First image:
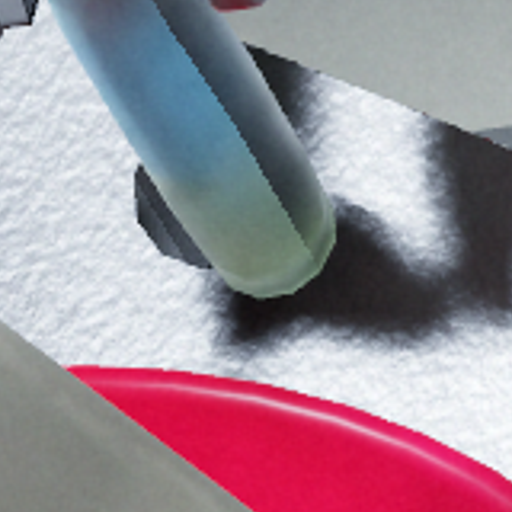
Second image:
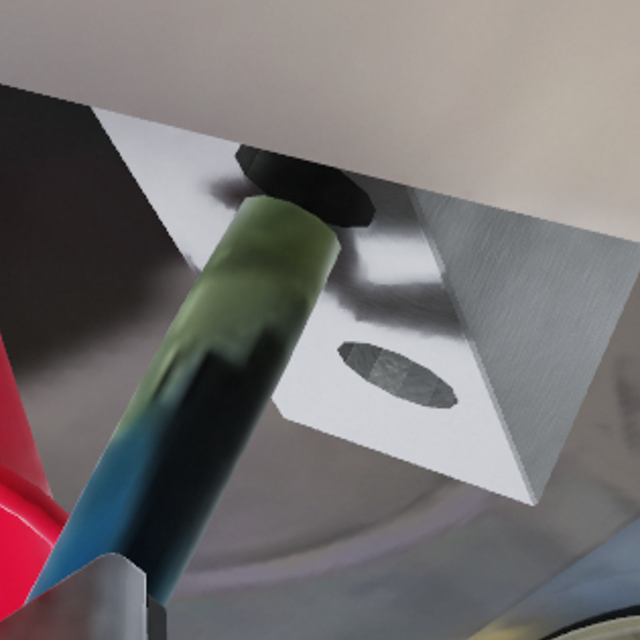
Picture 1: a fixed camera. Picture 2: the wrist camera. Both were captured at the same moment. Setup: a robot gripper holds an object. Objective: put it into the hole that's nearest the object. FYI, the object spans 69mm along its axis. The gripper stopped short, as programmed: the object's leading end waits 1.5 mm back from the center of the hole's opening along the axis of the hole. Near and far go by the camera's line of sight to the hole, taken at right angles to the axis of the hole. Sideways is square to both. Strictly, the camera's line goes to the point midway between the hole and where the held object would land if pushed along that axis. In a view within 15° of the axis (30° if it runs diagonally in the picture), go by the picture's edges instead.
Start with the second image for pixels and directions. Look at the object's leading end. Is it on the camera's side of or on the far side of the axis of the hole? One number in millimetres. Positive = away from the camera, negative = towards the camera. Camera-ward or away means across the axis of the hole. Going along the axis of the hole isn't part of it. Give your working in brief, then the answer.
The second image: leading end at (290, 226), hole at (305, 185)
The first image: leading end at (273, 237), hole at (219, 184)
Let g be the gap along the axis, d the offset away from the second image's camera, and s the offset to the right in the second image
s ≈ 0.5 mm
In the second image it looks 3.8 mm out along the axis: 0.92 g + 0.39 d = 3.8
In the first image it looks -5.3 mm out along the axis: 0.34 g - 0.93 d + 0.15 s = -5.3
Solving: g = 1.5 mm, d = 6.3 mm
Final answer: 6.3
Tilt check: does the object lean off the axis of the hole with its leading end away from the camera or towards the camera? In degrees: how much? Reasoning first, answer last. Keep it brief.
Leading end at (290, 226)
30 mm back along its center line: (135, 525)
If it were straight, that would be at (133, 530)
The difference has a component of 4.5 px towards the camera
At about 2.43 px/mm, that's 4.5 / 2.43 = 1.9 mm
Its rear end leans asin(1.9 / 30) = 4° that way, so its leading end points away from the camera
Final answer: Away, 4°
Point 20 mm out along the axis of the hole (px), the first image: (170, 100)
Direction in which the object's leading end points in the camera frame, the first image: [0.21, 0.35, 0.91]
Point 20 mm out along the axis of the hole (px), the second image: (200, 388)
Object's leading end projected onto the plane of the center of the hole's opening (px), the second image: (297, 212)
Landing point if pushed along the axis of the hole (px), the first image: (276, 243)
